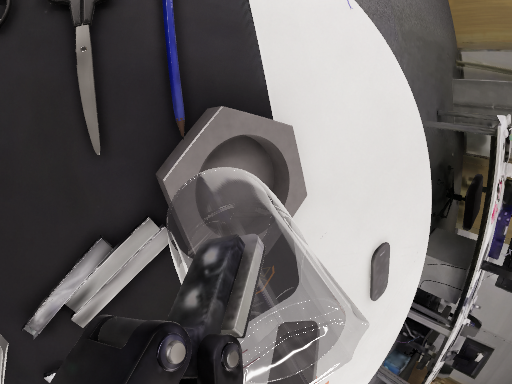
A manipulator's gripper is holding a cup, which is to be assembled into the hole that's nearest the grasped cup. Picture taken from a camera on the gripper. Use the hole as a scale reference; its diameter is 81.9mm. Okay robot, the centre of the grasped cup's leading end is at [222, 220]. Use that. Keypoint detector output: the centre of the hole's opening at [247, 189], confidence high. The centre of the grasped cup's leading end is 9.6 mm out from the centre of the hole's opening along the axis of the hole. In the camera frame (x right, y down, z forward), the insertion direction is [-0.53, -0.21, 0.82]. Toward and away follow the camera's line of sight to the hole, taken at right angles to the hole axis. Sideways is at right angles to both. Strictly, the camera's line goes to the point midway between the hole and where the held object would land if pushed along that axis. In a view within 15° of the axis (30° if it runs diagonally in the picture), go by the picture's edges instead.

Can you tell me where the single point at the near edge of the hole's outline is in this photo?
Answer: [203, 162]

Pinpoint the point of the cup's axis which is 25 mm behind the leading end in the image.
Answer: [231, 238]

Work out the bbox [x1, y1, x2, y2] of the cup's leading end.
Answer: [166, 166, 273, 265]

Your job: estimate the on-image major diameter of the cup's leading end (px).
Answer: 110 px

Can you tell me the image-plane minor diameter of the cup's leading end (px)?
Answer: 96 px

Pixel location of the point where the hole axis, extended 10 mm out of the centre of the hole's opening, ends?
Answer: [253, 191]

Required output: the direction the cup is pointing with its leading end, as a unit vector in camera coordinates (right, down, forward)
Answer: [-0.33, -0.35, 0.88]

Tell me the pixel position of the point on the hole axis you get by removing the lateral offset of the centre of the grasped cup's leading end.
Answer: [253, 191]

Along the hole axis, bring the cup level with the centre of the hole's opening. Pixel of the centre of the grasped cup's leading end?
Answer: [216, 216]

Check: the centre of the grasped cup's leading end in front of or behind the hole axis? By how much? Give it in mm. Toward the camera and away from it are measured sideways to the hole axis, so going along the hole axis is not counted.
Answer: In front, 11.6 mm

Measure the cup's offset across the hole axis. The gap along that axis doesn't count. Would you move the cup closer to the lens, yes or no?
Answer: No

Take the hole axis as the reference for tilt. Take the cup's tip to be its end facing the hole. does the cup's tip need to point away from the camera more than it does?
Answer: no

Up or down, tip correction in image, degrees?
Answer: Down 13°

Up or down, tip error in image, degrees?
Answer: Up 13°
